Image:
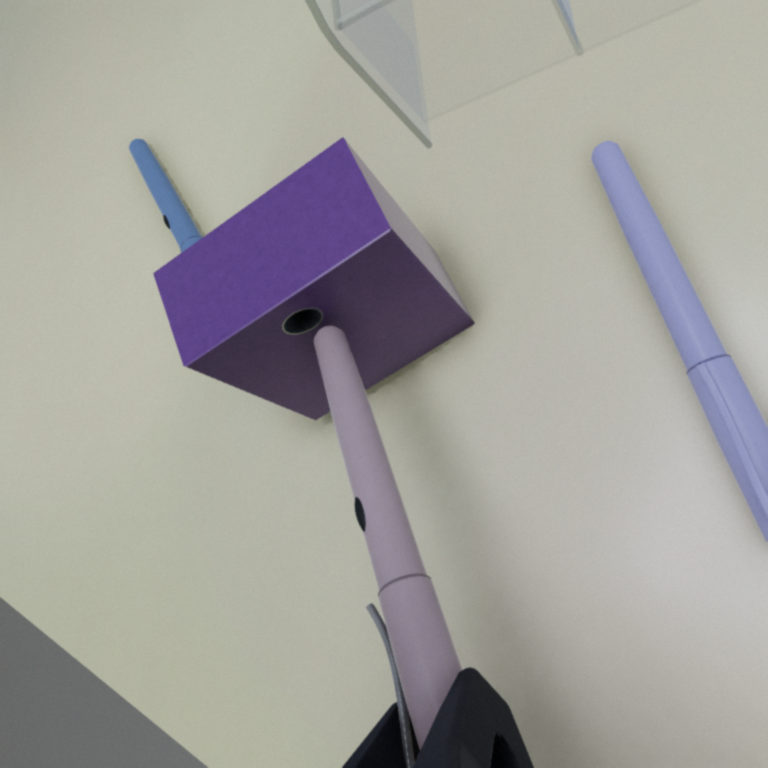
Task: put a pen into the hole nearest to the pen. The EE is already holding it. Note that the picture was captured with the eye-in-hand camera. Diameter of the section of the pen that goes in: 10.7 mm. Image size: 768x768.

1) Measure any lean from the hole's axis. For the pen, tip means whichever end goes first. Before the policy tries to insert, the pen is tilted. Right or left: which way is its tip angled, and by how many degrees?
Right, 5 degrees

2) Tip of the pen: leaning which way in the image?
Right

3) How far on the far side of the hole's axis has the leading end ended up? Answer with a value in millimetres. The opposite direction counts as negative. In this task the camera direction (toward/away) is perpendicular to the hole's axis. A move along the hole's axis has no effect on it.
8

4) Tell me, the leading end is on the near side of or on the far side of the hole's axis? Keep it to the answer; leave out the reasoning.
far side

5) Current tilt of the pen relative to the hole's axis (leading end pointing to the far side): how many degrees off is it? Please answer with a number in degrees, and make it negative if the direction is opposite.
13

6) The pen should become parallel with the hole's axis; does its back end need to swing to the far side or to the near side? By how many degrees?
far side, 13°

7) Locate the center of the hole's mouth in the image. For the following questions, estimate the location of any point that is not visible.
(302, 321)

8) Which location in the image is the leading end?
(328, 334)

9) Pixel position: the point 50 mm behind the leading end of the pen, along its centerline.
(368, 466)

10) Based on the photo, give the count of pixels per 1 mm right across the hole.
3.3

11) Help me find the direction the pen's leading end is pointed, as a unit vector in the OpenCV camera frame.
[-0.26, -0.75, 0.60]

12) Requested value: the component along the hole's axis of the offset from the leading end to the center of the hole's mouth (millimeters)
3 mm

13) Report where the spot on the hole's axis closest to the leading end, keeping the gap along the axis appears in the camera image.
(306, 329)

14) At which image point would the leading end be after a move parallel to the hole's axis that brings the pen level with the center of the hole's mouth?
(324, 326)

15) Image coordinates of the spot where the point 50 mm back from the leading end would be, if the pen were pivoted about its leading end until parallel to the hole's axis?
(390, 475)
